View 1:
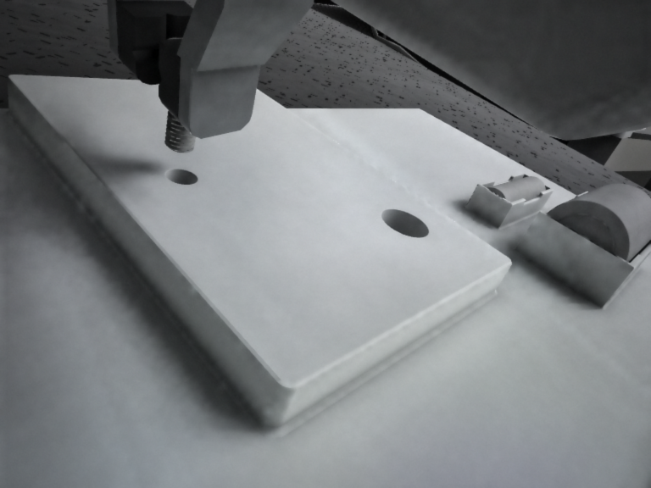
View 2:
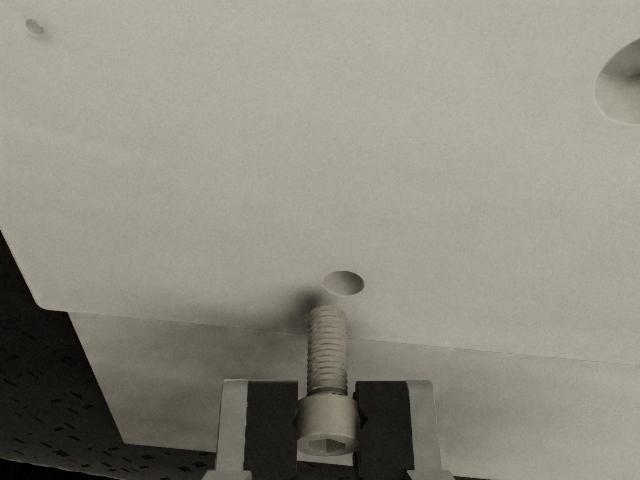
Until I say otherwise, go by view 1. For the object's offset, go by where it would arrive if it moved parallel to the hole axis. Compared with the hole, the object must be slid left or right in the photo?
Right
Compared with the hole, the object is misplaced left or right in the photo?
Left
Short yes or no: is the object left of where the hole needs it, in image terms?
Yes
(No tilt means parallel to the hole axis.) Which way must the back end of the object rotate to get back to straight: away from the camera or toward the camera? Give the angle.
Away from the camera, 6°
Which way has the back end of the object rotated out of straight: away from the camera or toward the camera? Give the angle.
Toward the camera, 6°
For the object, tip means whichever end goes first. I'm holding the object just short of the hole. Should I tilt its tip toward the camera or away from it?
Toward the camera.
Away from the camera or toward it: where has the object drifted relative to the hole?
Away from it
